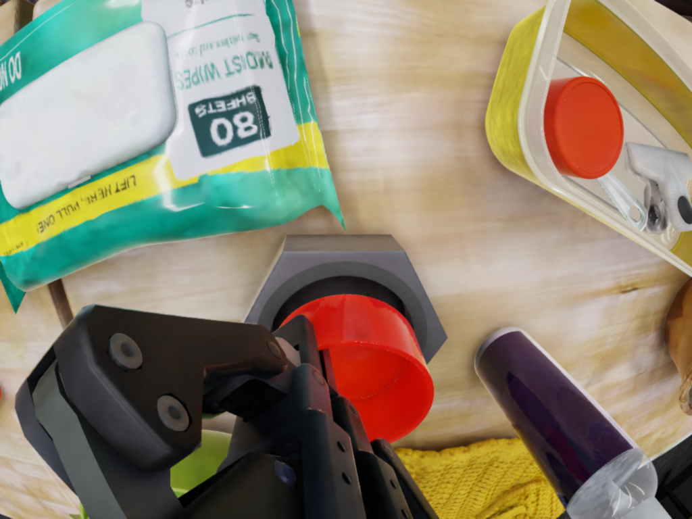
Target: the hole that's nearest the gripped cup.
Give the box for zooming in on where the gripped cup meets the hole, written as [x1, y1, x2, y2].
[170, 180, 470, 480]
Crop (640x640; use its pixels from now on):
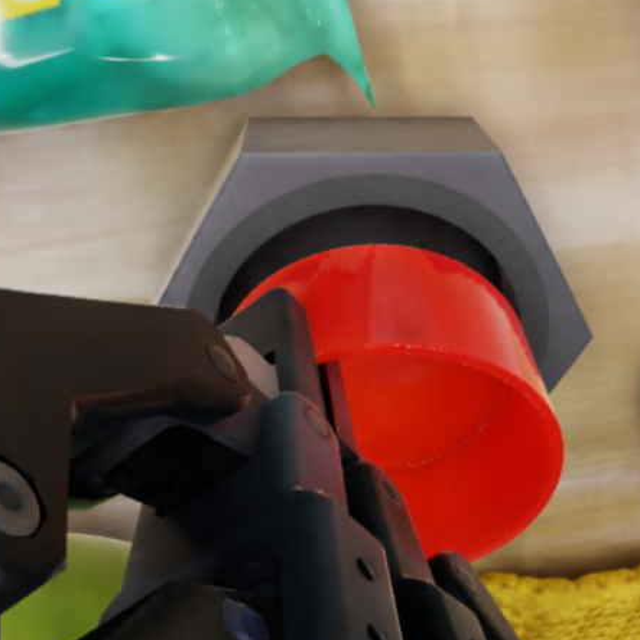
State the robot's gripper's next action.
Swing the gripped cup's rear end 3° right and 8° closer to the camera, pivoting on its leading end. Shift the gripped cup 0.0035 m farther from the camera. Then guide it straight in.
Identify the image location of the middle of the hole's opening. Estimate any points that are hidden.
(369, 350)
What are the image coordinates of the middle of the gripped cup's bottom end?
(372, 369)
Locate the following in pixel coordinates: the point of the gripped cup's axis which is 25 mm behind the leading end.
(378, 448)
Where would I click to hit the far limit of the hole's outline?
(388, 465)
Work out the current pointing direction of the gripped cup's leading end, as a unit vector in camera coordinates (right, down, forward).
[-0.05, -0.45, 0.89]
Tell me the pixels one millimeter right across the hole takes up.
4.0
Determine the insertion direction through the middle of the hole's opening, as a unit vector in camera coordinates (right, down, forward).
[-0.09, -0.31, 0.95]
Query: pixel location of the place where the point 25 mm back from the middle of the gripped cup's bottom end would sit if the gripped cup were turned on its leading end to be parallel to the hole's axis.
(383, 435)
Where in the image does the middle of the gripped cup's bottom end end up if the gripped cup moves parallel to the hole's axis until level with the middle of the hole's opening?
(367, 338)
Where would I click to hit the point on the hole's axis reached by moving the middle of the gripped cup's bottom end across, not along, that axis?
(374, 381)
